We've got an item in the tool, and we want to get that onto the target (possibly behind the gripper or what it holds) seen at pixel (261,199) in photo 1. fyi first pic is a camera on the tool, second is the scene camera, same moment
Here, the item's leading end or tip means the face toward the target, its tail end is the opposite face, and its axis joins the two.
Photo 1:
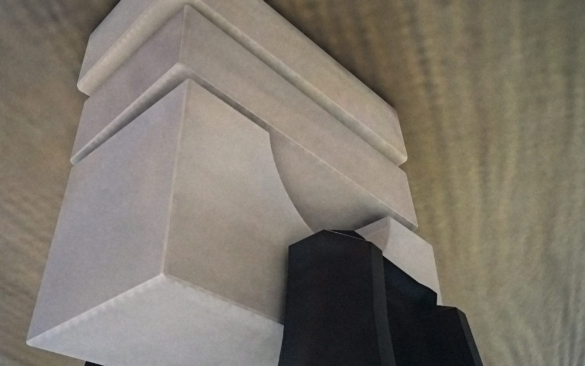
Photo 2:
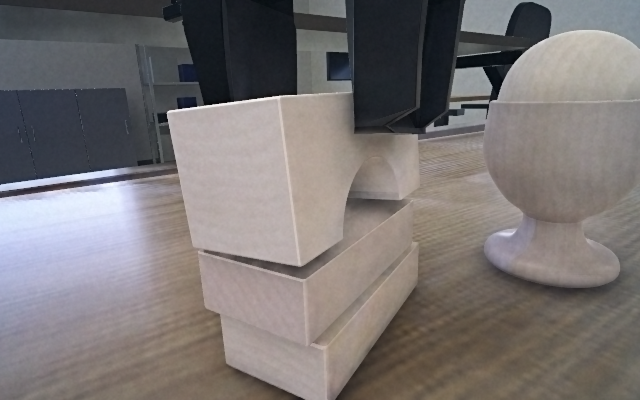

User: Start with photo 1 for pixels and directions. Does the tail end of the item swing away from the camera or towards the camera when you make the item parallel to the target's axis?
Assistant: towards

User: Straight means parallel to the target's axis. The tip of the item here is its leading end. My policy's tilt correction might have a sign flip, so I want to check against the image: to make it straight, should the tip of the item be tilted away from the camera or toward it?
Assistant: The tip should be tilted away from the camera.

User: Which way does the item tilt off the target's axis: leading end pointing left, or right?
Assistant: right

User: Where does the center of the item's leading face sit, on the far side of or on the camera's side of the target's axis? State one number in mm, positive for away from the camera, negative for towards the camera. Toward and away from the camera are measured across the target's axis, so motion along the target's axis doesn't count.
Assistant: -0.2

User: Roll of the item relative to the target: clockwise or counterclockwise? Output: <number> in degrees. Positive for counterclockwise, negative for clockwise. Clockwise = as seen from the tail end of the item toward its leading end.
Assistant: -1

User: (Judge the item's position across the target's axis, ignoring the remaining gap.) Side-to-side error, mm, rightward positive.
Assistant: 1.6 mm
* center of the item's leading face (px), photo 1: [271, 209]
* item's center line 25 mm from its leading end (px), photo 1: [268, 347]
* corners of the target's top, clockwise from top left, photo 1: [65, 163], [180, 60], [422, 228], [310, 284]
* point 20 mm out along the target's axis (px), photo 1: [264, 299]
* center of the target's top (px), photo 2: [323, 220]
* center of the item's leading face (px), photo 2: [325, 213]
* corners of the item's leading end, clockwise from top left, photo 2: [192, 248], [337, 185], [420, 187], [301, 268]
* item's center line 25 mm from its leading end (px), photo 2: [315, 114]
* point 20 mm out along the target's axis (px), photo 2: [320, 144]
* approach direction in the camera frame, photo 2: [0.03, 0.96, 0.27]
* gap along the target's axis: 2.5 mm
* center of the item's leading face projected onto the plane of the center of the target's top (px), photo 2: [325, 222]
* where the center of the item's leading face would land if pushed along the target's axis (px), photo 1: [270, 198]

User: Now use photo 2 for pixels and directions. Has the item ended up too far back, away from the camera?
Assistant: No

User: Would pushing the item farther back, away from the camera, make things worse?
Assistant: No

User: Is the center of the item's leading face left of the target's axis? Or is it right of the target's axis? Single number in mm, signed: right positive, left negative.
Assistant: 0.6
